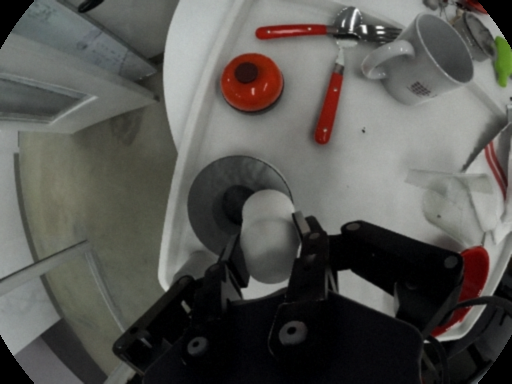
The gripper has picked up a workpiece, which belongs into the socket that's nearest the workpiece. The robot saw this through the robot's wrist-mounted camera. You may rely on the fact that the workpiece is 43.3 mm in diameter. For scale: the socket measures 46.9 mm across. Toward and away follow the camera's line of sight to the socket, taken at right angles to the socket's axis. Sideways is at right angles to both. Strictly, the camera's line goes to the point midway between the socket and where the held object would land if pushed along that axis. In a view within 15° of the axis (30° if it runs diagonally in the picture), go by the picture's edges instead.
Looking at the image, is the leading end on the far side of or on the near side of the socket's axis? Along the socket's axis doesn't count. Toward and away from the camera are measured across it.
near side
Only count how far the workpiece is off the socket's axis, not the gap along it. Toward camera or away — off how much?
13.9 mm toward the camera.
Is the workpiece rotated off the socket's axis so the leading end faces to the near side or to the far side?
near side
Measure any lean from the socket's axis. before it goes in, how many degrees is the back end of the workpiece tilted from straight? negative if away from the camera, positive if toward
-7°
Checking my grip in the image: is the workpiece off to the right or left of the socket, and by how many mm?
Right, 23.5 mm
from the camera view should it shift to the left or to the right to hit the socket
to the left
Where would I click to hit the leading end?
(268, 213)
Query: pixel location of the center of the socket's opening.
(237, 211)
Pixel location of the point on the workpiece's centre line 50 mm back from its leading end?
(270, 248)
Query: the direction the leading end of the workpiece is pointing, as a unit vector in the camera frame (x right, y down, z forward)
[0.03, -0.33, 0.94]
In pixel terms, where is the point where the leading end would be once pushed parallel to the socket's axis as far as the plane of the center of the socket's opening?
(268, 212)
